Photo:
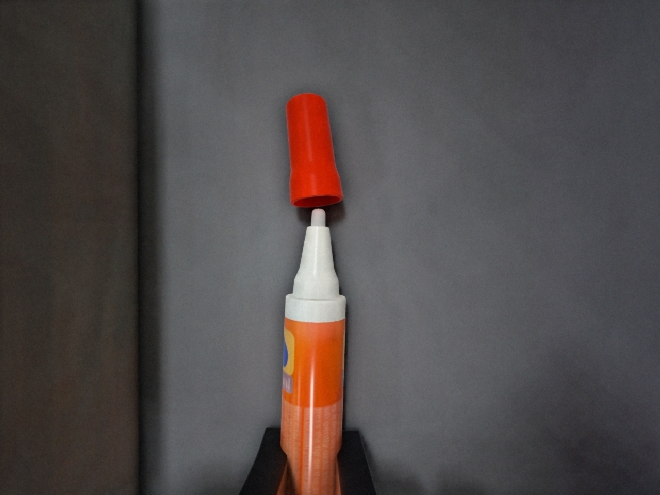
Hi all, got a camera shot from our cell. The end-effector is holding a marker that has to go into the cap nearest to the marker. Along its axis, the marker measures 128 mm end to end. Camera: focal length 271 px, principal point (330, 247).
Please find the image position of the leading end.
(318, 209)
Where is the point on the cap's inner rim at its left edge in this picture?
(293, 204)
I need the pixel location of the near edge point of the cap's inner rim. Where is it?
(316, 196)
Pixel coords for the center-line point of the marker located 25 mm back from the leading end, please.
(315, 302)
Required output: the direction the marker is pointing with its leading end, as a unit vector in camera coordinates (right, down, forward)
[0.03, -1.00, 0.05]
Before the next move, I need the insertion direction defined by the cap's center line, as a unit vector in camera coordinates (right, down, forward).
[-0.11, -0.99, 0.04]
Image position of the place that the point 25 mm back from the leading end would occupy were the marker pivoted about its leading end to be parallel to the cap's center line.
(329, 301)
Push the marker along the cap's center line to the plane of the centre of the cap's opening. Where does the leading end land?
(317, 201)
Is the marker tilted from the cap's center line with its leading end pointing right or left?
right
